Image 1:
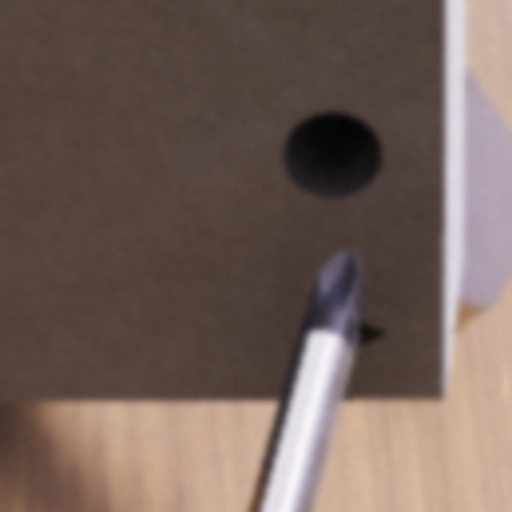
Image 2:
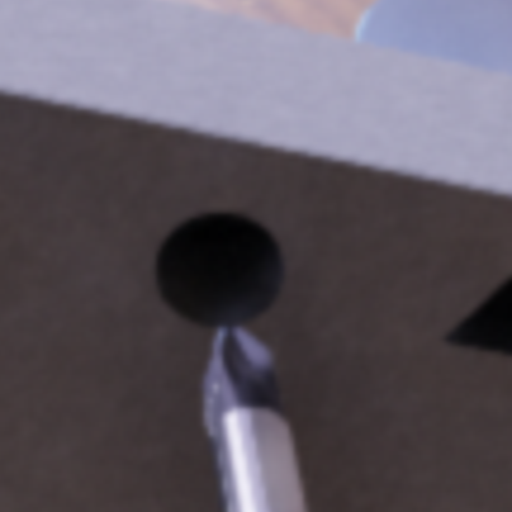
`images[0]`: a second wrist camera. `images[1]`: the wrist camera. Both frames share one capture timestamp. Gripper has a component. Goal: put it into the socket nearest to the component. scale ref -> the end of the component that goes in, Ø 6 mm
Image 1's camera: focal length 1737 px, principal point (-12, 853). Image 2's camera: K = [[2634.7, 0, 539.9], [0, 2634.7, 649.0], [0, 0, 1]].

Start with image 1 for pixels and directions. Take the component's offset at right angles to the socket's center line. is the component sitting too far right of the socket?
yes

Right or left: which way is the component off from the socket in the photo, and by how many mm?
Right, 4 mm

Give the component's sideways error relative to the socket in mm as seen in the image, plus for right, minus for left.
+4 mm

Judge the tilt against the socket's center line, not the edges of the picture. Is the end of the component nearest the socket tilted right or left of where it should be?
right

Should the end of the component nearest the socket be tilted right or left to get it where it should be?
left

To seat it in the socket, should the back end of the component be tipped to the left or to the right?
right

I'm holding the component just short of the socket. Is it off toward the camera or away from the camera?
It's off toward the camera.

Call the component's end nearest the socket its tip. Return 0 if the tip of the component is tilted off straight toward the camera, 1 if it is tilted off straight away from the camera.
0

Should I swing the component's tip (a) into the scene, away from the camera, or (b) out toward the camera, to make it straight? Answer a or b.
a
